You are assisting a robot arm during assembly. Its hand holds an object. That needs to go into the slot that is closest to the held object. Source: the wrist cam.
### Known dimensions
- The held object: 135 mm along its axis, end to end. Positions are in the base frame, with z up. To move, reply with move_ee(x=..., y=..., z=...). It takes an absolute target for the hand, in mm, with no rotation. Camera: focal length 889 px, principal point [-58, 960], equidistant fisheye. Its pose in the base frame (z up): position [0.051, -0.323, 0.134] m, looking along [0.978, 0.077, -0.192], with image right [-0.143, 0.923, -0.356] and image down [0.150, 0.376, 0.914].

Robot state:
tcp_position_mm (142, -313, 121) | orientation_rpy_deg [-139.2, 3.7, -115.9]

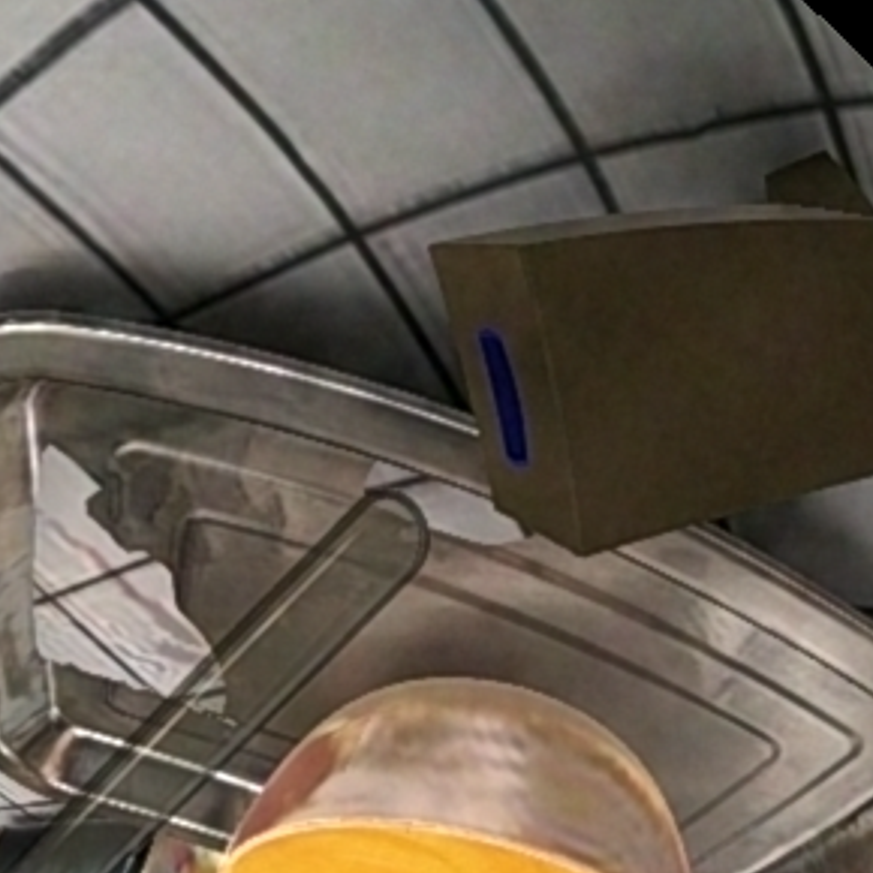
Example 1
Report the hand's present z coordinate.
121
